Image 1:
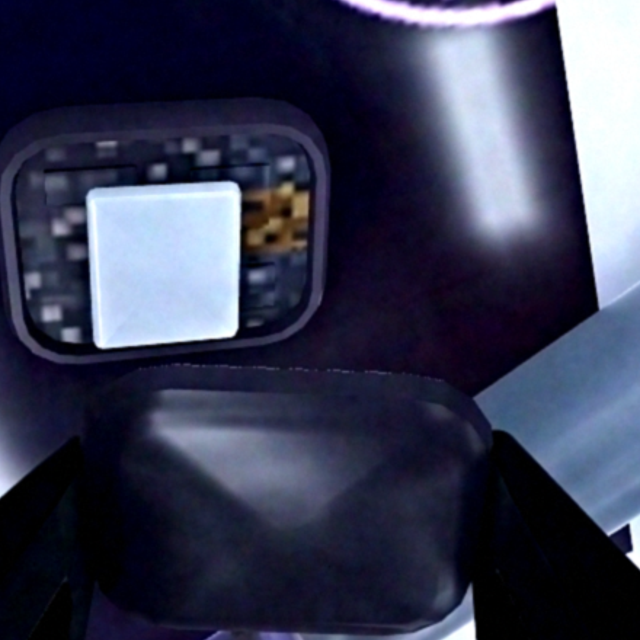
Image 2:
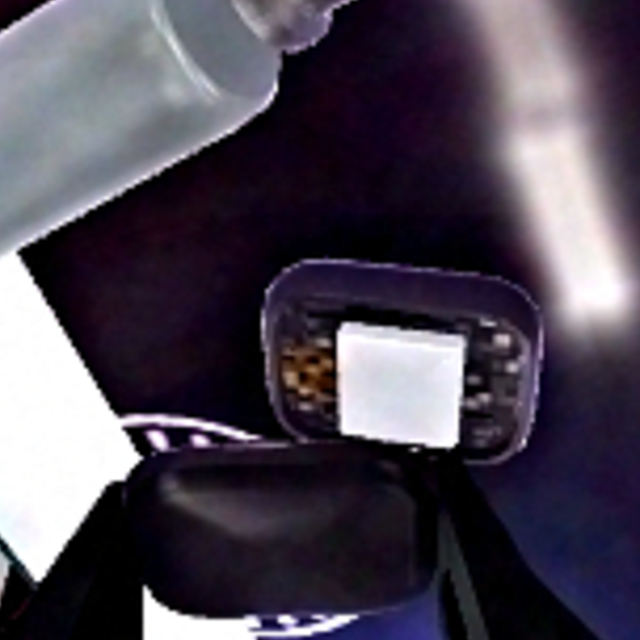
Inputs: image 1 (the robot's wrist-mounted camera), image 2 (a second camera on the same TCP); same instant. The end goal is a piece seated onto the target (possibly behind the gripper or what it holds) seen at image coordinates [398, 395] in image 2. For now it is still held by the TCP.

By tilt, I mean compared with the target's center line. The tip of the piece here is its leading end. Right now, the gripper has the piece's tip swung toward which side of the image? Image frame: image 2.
Left

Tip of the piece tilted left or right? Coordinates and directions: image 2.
Left

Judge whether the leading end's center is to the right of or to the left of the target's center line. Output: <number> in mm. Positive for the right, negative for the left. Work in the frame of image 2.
-11.1

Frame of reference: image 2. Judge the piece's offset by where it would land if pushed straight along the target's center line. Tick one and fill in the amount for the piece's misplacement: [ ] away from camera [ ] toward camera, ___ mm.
Toward camera, 5.6 mm

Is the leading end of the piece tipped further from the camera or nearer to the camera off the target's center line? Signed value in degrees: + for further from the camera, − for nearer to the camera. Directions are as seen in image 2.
3.8

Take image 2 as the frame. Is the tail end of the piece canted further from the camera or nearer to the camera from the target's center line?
Nearer
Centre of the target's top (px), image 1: (166, 272)
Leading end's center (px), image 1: (286, 497)
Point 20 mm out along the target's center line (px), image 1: (180, 363)
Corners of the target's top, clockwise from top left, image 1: (84, 196), (243, 188), (239, 340), (92, 353)
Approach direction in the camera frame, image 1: [-0.23, -0.41, 0.88]
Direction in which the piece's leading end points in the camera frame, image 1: [0.00, -0.43, 0.90]
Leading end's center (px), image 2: (285, 528)
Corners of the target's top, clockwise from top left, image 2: (334, 332), (464, 348), (456, 452), (337, 436)
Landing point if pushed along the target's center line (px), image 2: (336, 354)
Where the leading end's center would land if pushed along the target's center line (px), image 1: (238, 313)

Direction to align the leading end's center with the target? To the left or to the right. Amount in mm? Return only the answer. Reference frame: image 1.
8.4 mm left

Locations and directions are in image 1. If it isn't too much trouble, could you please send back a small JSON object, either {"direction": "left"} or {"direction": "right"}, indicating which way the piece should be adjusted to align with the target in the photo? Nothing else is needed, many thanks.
{"direction": "left"}
